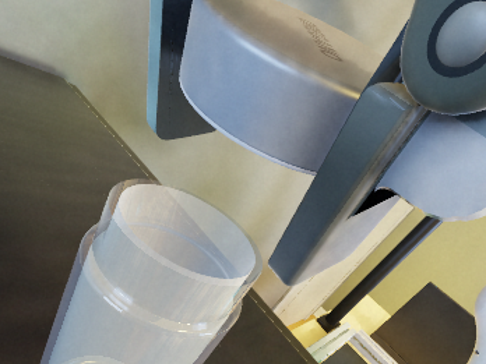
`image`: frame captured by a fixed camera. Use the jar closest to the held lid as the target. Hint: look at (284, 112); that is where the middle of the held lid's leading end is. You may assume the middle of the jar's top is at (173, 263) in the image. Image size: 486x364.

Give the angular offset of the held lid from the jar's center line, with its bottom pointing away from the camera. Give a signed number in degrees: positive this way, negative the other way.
16.1

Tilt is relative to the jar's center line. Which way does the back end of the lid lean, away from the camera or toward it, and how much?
Toward the camera, 16.1 degrees.

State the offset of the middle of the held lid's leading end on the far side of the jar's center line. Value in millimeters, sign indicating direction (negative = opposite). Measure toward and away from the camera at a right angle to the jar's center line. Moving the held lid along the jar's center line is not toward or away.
6.3

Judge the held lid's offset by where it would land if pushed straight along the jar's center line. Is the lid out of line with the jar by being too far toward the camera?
No

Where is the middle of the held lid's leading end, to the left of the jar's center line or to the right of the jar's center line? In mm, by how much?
right, 4.7 mm

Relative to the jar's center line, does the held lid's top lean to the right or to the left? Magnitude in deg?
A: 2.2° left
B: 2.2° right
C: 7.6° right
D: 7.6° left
D

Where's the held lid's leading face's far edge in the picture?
(295, 83)

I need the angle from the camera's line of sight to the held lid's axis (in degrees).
71.1°

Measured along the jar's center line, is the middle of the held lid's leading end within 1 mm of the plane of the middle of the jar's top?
no

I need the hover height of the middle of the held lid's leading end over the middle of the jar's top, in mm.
43.1 mm

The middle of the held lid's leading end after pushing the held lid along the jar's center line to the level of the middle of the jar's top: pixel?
(195, 261)
